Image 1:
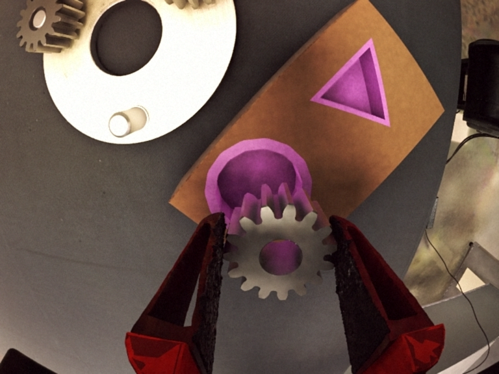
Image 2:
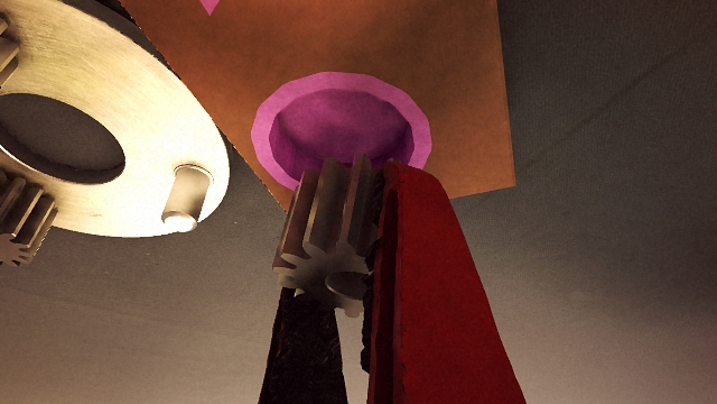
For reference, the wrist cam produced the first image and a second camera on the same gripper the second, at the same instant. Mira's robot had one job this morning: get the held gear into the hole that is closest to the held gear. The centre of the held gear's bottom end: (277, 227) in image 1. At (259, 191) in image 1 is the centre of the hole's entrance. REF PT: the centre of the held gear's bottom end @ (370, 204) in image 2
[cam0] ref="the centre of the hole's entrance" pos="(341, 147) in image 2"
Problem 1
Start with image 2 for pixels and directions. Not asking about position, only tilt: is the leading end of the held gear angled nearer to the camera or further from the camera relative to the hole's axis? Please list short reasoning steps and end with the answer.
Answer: If it were straight, the held gear would be seen about 52° from end-on
It's seen about 54° from end-on
Its rear end leans 54 - 52 = 2° further from the camera, so its leading end points nearer to the camera
Answer: nearer
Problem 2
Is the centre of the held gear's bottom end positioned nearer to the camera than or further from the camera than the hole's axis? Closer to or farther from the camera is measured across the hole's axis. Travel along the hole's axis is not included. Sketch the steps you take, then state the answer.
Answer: Image 2: leading end at (370, 204), hole at (341, 147)
Image 1: leading end at (277, 227), hole at (259, 191)
Let g be the gap along the axis, d the offset away from image 2's camera, and s the offset to the right in image 2
s ≈ 8.9 mm
In image 2 it looks 15.1 mm out along the axis: 0.7 g + 0.71 d - 0.03 s = 15.1
In image 1 it looks 4.8 mm across the axis (right is positive): -0.96 d + 0.27 s = 4.8
Solving: g = 24.5 mm, d = -2.5 mm
Answer: nearer
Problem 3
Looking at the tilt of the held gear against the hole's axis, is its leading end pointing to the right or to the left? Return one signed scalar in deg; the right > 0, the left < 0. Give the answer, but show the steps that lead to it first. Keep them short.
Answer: Leading end at (370, 204)
20 mm back along its center line: (359, 267)
If it were straight, that would be at (370, 266)
The difference has a component of 10.3 px to the left
At about 3.96 px/mm, that's 10.3 / 3.96 = 2.6 mm
Its rear end leans asin(2.6 / 20) = 7° that way, so its leading end points to the right
Answer: 7
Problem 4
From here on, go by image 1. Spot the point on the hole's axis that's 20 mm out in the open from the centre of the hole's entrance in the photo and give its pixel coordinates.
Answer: (262, 209)
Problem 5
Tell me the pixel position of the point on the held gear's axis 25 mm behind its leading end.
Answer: (280, 257)
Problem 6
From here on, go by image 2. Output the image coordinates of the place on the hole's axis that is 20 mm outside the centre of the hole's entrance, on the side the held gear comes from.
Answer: (339, 196)
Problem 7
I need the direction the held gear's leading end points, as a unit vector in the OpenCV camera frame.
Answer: [0.15, -0.80, 0.58]
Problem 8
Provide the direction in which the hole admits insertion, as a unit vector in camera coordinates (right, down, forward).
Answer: [0.02, -0.78, 0.62]
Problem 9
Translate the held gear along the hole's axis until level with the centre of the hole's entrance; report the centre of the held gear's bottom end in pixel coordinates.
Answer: (370, 143)
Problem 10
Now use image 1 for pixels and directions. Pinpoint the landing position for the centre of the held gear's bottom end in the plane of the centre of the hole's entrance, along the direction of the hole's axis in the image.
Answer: (270, 203)
